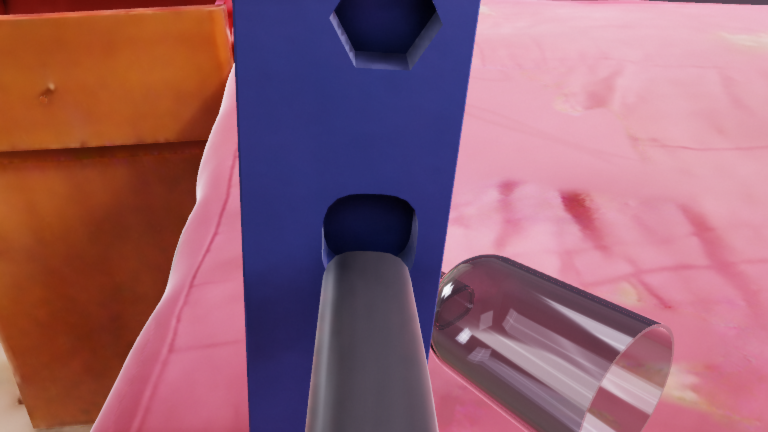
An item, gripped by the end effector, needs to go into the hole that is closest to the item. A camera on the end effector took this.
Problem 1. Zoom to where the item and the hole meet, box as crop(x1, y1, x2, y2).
crop(190, 62, 560, 432)
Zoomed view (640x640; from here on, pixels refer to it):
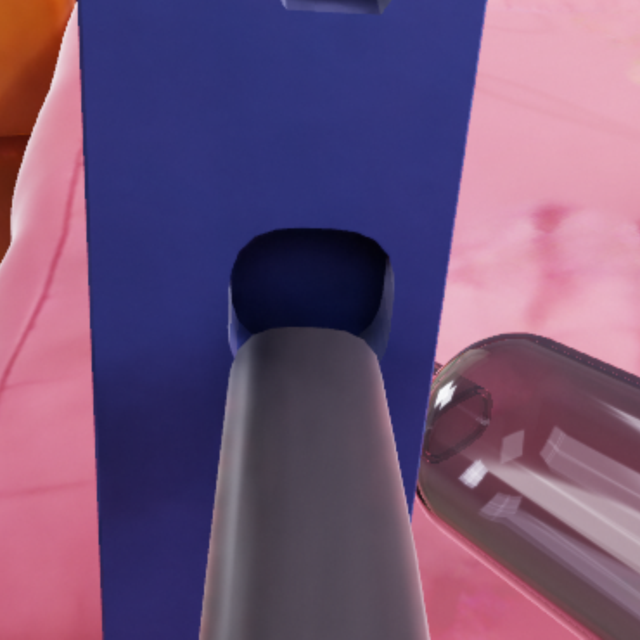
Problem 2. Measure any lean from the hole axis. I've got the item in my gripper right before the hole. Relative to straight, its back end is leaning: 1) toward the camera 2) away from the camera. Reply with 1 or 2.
1
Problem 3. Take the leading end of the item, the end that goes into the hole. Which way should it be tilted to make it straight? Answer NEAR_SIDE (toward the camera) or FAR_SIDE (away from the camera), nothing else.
NEAR_SIDE
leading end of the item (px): x=304, y=409
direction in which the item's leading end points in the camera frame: [-0.04, -0.30, 0.95]
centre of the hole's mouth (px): x=310, y=311
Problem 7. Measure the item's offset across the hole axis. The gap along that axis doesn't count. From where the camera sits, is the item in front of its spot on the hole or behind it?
behind
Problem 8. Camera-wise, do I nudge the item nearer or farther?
nearer
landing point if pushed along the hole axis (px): x=301, y=358
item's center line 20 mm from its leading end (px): x=306, y=478
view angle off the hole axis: 33°
